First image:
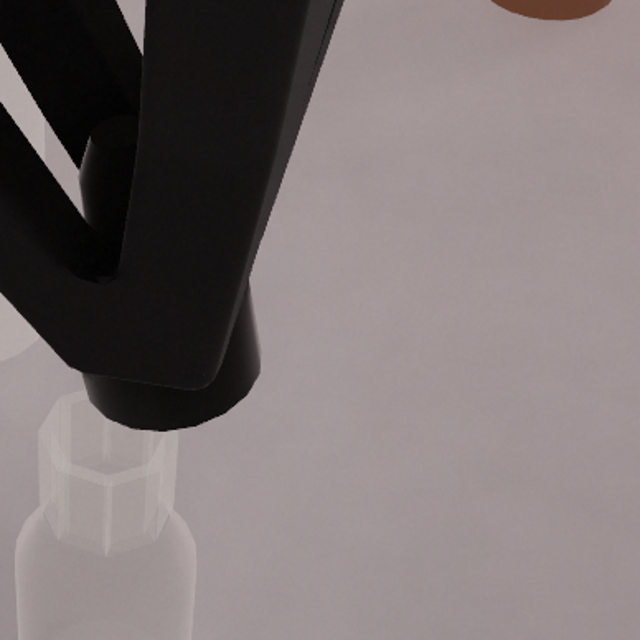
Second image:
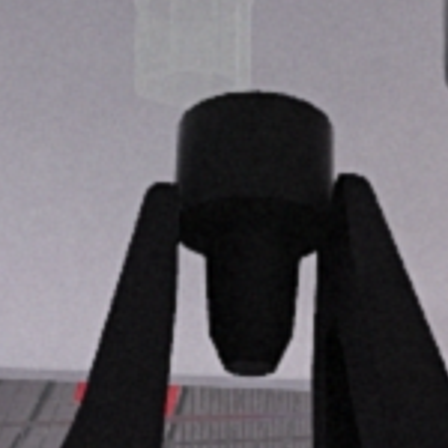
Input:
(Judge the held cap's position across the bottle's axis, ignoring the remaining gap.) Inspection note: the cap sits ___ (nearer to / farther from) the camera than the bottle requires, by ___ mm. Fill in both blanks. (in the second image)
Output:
Farther from, 4.4 mm
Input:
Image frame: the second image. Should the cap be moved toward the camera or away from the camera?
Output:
toward the camera
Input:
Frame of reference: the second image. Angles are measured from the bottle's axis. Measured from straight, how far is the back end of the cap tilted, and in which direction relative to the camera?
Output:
12°, toward the camera
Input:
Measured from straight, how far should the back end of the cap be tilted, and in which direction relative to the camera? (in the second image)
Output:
12°, away from the camera
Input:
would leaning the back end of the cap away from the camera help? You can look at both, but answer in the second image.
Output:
yes
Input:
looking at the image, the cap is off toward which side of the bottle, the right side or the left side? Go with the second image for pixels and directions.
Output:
the right side
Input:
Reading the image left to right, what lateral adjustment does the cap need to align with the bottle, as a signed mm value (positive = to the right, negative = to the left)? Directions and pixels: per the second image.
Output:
-7.4 mm
